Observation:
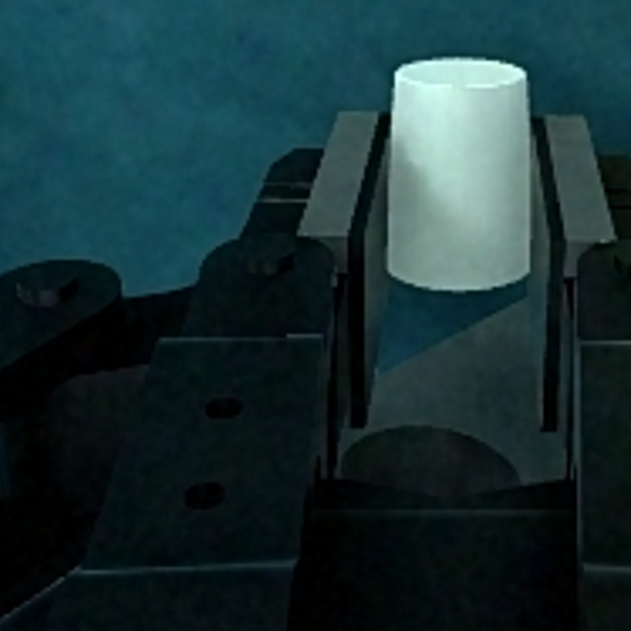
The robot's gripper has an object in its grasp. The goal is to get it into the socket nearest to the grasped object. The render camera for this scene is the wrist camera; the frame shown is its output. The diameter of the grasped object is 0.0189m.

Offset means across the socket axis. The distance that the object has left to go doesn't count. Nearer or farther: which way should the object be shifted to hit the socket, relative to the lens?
Nearer

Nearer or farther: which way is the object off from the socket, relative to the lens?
Farther

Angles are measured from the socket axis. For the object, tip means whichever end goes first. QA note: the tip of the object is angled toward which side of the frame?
Right

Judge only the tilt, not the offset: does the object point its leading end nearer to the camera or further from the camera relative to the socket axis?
Nearer

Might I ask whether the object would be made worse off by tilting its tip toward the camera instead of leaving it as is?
Yes
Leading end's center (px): (458, 262)
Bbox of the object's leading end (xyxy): [383, 236, 534, 292]
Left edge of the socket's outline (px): (336, 467)
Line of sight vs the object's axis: 69 degrees
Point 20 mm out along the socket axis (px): (457, 334)
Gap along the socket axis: 21.2 mm
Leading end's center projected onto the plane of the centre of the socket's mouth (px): (433, 408)
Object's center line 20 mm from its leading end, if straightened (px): (484, 113)
